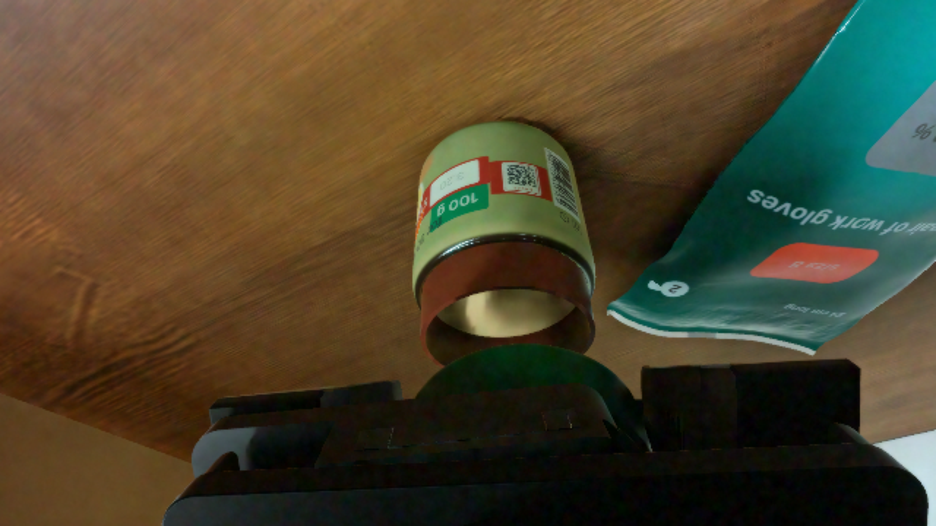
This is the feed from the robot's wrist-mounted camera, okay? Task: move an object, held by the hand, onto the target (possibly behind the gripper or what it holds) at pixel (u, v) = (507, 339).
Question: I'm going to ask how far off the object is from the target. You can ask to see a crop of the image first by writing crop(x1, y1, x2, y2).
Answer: crop(320, 86, 760, 526)
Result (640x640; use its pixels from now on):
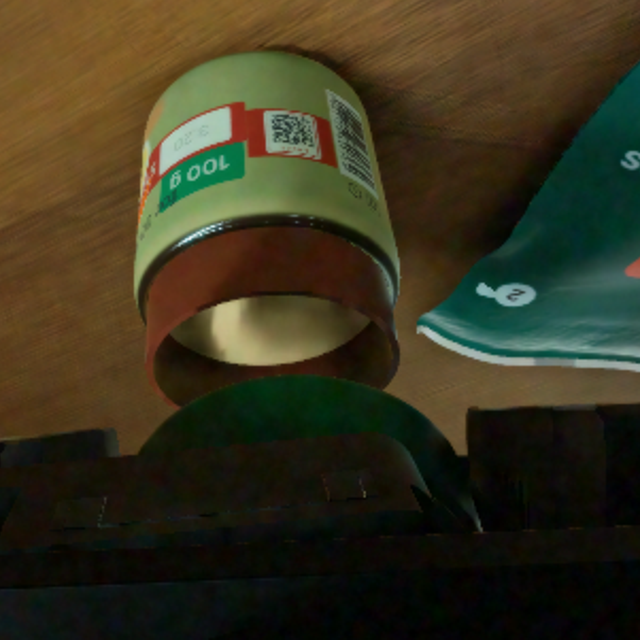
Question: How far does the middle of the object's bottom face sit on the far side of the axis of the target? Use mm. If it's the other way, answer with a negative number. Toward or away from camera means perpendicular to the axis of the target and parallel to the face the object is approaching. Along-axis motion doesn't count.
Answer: -10.6
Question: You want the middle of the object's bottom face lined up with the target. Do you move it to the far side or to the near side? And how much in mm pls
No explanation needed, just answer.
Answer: 10.6 mm to the far side
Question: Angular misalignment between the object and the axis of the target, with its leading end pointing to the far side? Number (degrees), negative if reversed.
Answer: +20
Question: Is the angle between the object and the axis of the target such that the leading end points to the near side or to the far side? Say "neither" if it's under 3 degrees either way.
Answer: far side
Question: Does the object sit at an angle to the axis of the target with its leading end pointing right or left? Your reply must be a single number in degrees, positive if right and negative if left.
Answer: +1
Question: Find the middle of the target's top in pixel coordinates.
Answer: [272, 368]
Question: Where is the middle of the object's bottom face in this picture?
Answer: [294, 509]
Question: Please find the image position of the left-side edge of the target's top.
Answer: [145, 376]
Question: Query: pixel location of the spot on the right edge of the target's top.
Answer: [401, 359]
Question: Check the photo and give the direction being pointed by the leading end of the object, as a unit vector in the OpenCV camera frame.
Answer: [0.04, -0.50, 0.87]
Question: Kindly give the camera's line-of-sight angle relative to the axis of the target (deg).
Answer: 57
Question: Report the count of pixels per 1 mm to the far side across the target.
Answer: 2.3
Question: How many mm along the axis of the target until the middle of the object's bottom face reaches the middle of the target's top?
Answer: 39.8 mm
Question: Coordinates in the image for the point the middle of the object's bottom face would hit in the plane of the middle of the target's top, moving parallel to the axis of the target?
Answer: [281, 341]
